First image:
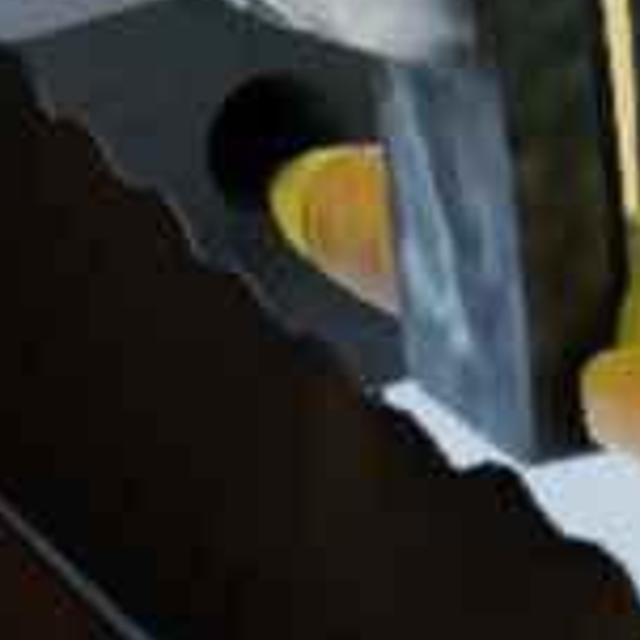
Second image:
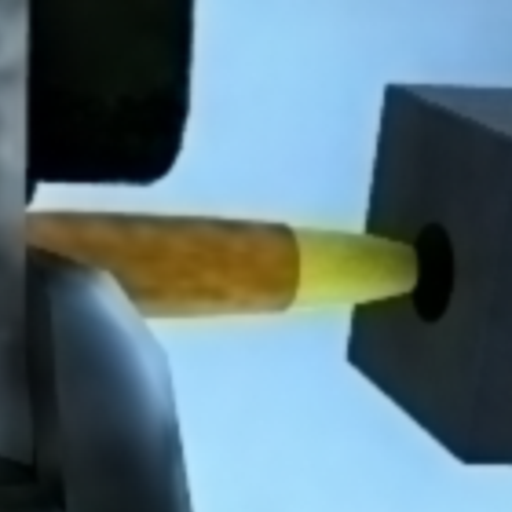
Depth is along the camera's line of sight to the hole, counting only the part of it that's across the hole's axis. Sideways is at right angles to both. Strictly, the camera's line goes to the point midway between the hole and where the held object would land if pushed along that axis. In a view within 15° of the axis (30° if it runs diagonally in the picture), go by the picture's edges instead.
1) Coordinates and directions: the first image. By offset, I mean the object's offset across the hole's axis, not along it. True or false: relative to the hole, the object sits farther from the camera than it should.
True
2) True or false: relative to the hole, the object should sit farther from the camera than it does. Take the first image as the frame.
False
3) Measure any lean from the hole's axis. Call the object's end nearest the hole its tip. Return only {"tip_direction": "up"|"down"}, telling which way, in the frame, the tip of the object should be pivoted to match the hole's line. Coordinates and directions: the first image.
{"tip_direction": "up"}
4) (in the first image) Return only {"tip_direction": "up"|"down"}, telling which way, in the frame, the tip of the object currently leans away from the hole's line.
{"tip_direction": "down"}
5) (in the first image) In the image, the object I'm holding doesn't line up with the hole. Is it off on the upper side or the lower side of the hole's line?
lower
